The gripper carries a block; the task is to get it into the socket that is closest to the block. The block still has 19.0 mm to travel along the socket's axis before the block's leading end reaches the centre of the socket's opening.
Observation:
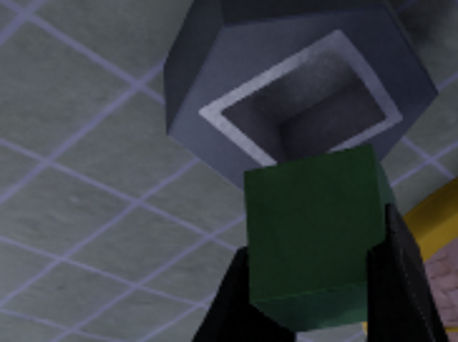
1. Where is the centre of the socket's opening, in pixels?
(308,115)

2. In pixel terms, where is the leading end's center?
(324,183)

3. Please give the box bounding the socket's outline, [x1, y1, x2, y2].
[218, 43, 389, 173]

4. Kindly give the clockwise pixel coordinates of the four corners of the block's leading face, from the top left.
(242,170), (372,140), (396,195), (286,218)

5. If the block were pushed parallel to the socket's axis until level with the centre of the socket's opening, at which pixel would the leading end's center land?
(311,134)

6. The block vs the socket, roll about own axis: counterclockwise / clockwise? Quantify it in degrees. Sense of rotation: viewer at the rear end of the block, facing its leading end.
clockwise, 11 deg

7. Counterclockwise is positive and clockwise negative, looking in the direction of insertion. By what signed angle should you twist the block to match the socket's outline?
+11°

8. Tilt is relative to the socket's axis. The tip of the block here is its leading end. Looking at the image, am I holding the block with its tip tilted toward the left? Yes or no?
No

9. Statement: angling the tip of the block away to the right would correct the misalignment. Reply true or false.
false

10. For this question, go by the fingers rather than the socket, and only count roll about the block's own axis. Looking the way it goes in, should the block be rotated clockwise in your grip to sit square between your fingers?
No

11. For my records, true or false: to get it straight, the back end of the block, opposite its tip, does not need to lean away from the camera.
True

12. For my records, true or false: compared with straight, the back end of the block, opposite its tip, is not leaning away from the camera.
False

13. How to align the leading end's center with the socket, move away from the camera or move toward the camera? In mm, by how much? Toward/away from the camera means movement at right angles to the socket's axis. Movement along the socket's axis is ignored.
toward, 8.7 mm
